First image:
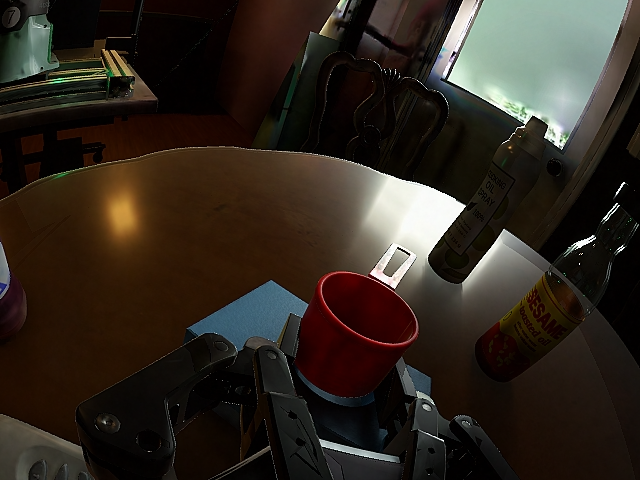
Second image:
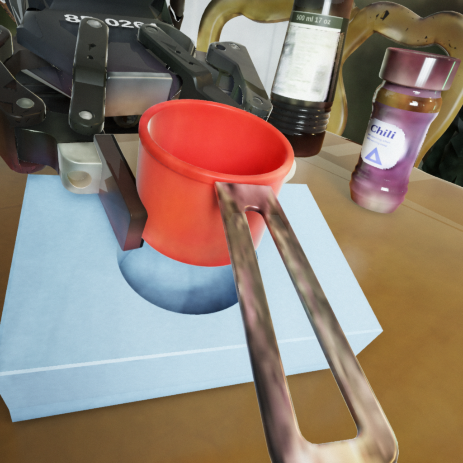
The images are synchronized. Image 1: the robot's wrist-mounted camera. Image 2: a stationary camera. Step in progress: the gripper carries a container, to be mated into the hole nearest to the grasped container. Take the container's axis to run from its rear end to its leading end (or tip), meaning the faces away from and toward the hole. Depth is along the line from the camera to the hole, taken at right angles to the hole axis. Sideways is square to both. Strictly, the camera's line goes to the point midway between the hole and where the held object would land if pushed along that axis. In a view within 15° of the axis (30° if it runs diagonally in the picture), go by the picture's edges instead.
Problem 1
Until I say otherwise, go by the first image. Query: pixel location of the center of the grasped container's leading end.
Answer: (337, 358)
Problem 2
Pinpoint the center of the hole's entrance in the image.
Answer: (337, 366)
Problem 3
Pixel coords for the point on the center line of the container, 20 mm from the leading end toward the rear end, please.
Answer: (354, 330)
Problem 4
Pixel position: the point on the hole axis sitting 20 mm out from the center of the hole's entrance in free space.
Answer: (355, 340)
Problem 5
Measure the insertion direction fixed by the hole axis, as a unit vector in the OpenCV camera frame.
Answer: [-0.42, 0.85, 0.31]
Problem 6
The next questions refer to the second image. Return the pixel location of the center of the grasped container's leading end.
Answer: (199, 219)
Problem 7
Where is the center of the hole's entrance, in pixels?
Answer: (190, 251)
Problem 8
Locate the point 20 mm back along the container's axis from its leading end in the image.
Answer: (209, 176)
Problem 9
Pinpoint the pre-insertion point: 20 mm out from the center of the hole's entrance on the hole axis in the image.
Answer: (199, 215)
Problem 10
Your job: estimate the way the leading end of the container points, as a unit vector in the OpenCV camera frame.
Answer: [-0.23, 0.74, 0.64]
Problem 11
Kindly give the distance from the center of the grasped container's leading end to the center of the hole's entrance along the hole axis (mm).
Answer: 9.9
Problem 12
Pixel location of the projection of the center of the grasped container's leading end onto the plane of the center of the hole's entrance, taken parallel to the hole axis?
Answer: (195, 237)
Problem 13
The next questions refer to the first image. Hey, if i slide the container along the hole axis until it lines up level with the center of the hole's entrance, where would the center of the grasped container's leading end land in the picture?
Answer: (328, 370)
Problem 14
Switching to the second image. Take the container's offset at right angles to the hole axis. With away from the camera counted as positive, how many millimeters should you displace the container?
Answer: -8.0 mm
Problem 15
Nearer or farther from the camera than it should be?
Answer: farther
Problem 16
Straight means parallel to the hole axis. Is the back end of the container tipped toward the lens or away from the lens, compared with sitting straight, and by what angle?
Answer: Away from the lens, 5.7°
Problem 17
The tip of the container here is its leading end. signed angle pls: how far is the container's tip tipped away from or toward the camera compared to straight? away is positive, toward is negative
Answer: -5.7°
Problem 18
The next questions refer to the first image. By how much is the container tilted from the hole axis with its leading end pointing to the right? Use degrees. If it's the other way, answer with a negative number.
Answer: 1.0
